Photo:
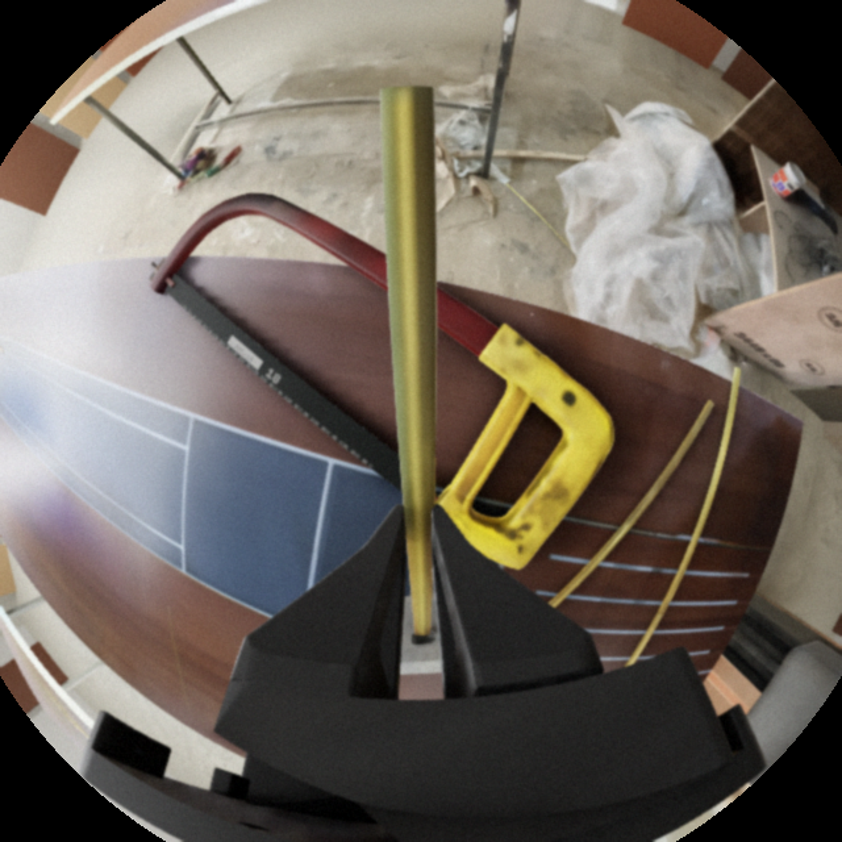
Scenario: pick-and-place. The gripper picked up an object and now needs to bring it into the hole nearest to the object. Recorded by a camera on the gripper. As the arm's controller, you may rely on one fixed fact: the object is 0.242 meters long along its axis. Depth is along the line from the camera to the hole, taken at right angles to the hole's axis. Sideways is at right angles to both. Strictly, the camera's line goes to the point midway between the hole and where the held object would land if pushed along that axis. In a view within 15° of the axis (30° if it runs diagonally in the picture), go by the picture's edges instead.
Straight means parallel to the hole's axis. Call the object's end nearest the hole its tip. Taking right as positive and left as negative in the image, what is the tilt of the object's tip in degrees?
-6.9°
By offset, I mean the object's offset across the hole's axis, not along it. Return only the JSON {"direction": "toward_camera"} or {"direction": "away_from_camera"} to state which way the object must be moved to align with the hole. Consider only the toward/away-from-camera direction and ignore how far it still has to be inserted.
{"direction": "toward_camera"}
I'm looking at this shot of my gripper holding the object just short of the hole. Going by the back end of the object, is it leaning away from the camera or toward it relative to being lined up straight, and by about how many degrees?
Toward the camera, 15.2°
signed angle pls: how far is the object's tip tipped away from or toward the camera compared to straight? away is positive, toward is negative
+15.2°
